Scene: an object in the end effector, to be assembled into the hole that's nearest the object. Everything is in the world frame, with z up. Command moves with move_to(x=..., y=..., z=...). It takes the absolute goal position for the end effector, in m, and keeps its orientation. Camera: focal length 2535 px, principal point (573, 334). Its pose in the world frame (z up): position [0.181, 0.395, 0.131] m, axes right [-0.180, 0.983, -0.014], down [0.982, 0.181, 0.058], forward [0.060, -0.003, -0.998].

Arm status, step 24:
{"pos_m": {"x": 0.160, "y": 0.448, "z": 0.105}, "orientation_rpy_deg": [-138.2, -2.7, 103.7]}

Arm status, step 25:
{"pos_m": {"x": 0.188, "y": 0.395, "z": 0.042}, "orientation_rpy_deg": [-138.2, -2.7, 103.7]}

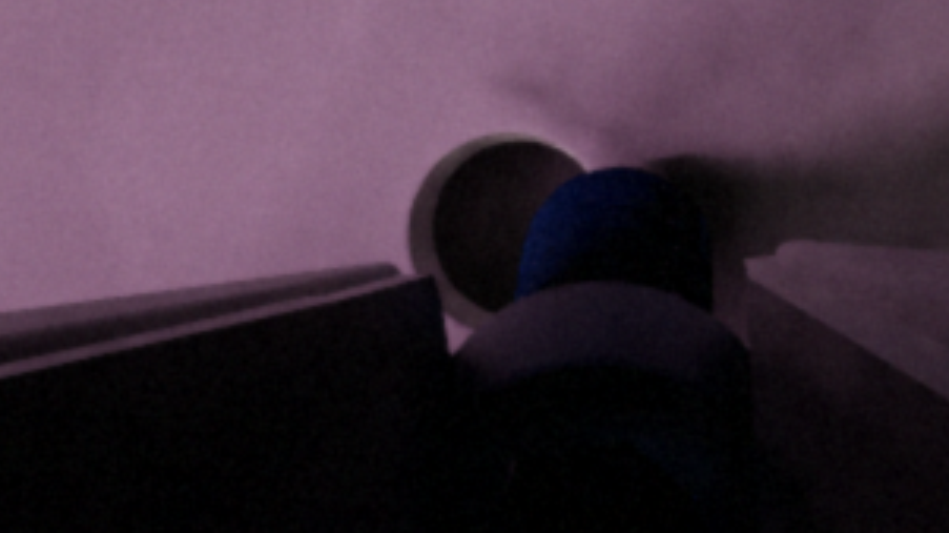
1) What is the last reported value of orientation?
[-138.2, -2.7, 103.7]
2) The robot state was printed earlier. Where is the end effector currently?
{"x": 0.188, "y": 0.395, "z": 0.042}
